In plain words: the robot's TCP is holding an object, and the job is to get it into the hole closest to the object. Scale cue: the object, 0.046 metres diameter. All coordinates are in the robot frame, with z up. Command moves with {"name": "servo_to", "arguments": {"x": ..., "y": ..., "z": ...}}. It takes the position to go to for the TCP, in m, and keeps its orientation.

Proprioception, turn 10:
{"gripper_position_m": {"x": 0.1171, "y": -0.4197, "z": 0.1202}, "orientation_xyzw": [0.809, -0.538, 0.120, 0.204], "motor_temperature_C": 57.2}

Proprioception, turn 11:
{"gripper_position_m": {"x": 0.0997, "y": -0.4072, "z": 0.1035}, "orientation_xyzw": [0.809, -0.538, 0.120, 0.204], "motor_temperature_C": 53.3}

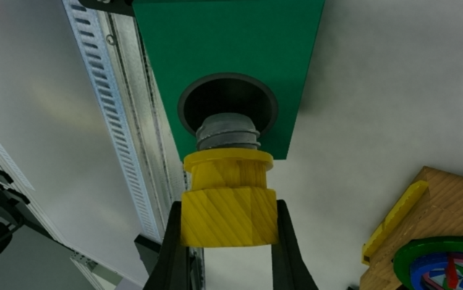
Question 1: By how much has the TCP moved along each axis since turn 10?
{"x": -0.0174, "y": 0.0125, "z": -0.0167}
